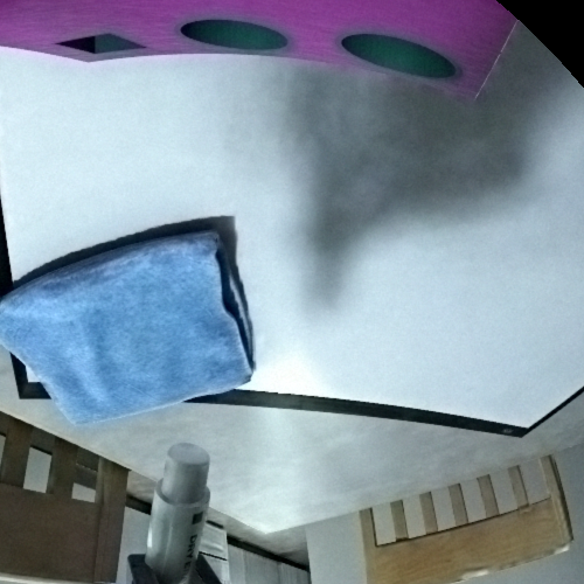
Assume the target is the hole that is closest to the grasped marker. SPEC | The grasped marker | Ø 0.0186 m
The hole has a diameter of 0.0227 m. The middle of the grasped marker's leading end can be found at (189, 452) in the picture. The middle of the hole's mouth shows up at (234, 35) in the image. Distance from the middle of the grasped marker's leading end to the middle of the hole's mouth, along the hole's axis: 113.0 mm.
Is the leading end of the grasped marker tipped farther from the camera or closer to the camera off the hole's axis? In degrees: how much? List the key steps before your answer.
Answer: If it were straight, the grasped marker would be seen about 126° from end-on
It's seen about 121° from end-on
Its rear end leans 126 - 121 = 5° closer to the camera, so its leading end points farther from the camera
Final answer: 5° farther

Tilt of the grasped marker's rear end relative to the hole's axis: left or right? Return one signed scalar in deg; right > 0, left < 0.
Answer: 1
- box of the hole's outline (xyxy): [180, 19, 288, 49]
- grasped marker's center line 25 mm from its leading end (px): (178, 516)
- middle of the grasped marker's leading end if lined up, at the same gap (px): (190, 452)
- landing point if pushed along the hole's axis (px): (233, 35)
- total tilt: 6°
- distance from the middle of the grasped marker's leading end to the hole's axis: 0.3 mm
